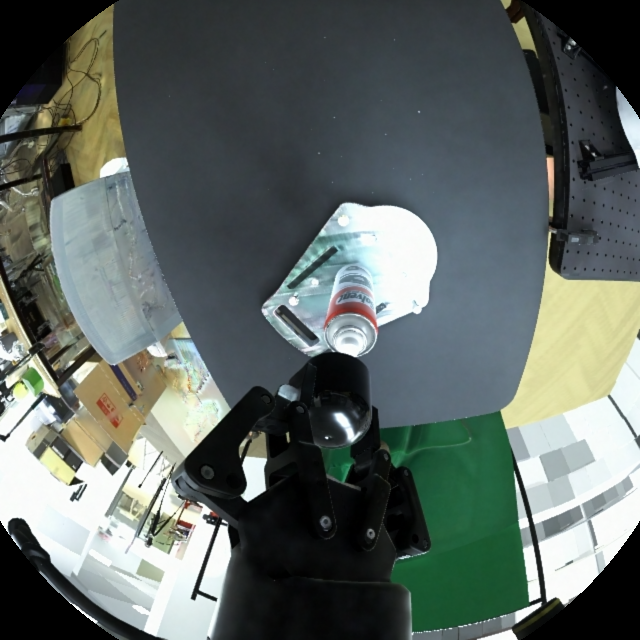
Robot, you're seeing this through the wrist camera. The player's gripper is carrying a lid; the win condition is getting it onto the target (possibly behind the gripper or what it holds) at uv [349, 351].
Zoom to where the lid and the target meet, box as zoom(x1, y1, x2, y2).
zoom(260, 290, 420, 450)
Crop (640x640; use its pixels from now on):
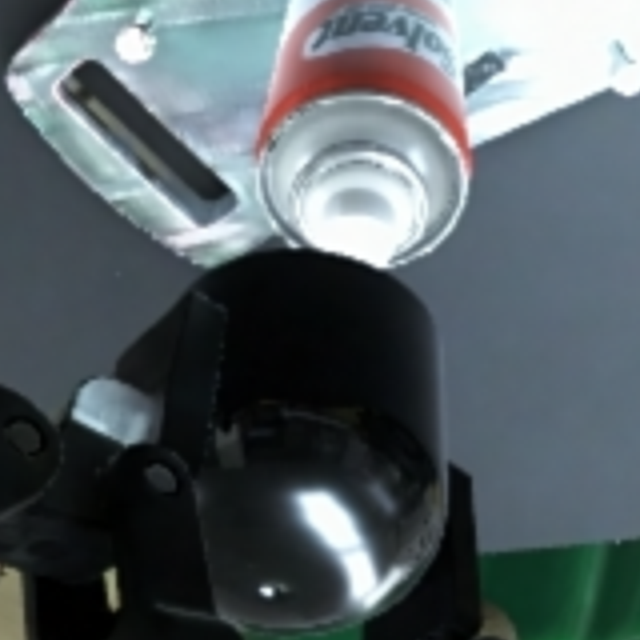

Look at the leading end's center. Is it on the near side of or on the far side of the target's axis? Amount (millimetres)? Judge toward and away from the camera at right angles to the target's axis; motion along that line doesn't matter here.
2.5 mm to the near side

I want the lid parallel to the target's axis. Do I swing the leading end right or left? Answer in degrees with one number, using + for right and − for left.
1

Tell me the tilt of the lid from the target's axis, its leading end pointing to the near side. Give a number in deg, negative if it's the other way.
-2

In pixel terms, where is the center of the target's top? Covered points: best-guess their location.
(356, 246)

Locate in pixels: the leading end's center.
(302, 361)

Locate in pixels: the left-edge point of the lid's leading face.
(162, 346)

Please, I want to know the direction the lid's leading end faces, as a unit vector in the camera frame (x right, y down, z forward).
[0.12, -0.48, 0.87]

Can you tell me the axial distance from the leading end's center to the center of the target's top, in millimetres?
40.5

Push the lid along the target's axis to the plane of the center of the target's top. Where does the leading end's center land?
(319, 233)

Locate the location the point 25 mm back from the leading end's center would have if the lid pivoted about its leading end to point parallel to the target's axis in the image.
(288, 461)

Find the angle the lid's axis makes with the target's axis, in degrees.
2
